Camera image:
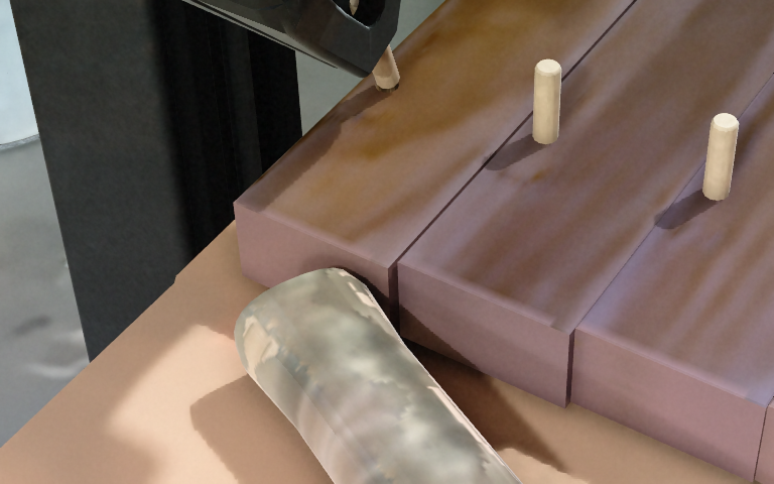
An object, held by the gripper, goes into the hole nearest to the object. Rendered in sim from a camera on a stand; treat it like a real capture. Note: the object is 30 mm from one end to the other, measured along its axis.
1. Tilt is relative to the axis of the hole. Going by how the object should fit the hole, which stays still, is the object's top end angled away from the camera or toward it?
The top end is angled 16 degrees toward the camera.
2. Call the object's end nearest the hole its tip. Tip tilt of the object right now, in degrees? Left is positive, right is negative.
-10°
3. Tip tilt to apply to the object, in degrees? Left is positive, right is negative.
+10°
